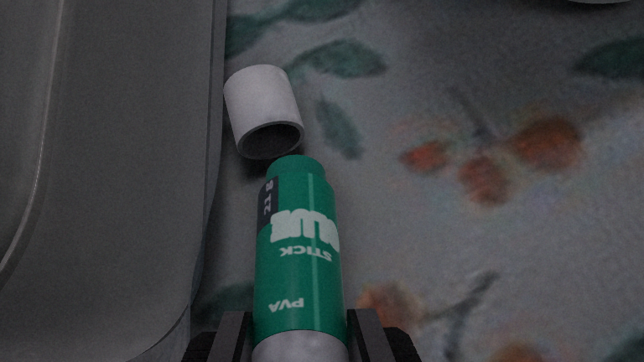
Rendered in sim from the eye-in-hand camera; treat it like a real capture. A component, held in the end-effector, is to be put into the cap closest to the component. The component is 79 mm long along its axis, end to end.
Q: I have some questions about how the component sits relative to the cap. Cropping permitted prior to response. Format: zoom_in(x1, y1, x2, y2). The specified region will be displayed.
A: zoom_in(130, 0, 490, 360)
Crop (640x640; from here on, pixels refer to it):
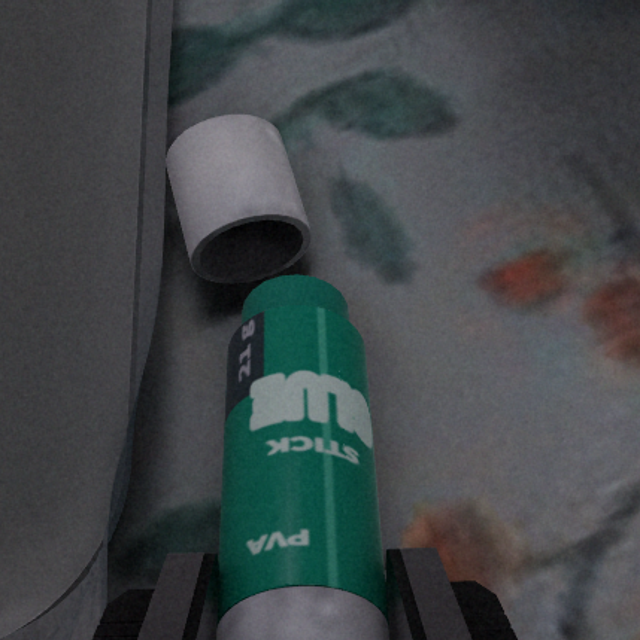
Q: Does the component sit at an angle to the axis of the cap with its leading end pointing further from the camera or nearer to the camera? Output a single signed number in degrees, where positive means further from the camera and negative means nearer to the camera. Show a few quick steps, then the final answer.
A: If it were straight, the component would be seen about 63° from end-on
It's seen about 43° from end-on
Its back end leans 63 - 43 = 20° nearer to the camera, so its leading end points further from the camera
So: 20
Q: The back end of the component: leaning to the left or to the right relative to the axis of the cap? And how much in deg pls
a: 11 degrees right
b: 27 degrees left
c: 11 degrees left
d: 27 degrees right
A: c
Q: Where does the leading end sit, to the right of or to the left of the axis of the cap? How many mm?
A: 4.6 mm right
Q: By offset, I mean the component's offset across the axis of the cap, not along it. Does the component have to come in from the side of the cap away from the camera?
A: No
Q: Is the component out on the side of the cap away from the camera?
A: No
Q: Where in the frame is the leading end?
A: (295, 314)
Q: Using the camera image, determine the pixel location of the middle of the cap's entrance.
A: (251, 250)
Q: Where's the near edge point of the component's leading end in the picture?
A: (288, 274)
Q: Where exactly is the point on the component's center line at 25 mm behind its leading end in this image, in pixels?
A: (297, 418)
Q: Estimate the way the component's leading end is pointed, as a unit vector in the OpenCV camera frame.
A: [-0.04, -0.69, 0.72]
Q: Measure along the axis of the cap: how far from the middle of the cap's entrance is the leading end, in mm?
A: 20.0 mm
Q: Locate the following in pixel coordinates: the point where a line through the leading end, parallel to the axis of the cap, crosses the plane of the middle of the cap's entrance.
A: (268, 223)
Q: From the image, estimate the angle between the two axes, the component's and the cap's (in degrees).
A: 23
